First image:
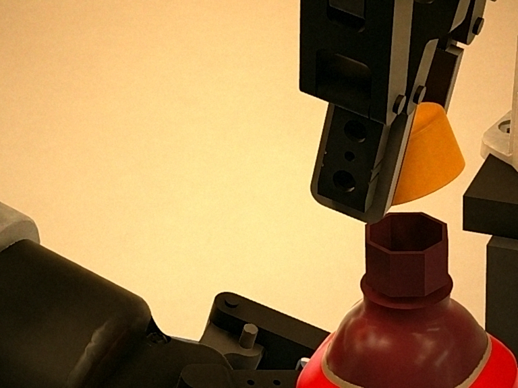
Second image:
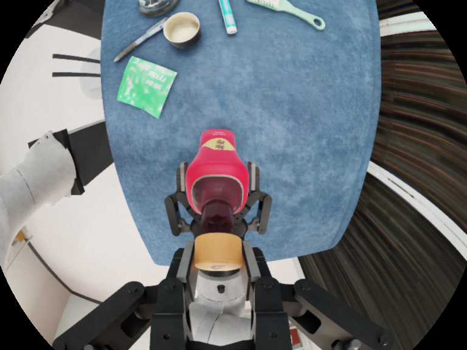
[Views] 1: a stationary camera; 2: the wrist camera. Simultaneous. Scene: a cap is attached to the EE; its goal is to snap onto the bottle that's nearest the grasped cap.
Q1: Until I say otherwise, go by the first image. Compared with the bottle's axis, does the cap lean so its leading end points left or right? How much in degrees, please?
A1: 20° right
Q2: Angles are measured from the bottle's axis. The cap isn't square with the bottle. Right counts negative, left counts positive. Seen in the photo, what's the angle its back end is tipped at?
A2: 20°
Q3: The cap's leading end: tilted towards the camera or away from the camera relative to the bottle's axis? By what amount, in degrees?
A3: 9° towards
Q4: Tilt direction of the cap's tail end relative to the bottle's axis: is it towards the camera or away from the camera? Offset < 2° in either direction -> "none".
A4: Away
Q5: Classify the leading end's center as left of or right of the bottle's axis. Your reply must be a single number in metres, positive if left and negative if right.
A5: -0.0022
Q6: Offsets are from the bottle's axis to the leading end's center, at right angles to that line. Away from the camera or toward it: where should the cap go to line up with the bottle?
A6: Away from it
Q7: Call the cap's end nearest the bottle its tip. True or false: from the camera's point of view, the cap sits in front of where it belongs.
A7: True
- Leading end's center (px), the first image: [414, 182]
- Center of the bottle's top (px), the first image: [406, 232]
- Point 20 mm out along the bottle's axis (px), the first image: [406, 170]
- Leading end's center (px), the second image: [218, 241]
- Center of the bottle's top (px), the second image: [217, 226]
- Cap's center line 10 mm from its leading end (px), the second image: [218, 255]
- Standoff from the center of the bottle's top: 0.0169 m
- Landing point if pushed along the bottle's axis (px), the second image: [217, 224]
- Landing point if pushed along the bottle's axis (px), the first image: [414, 234]
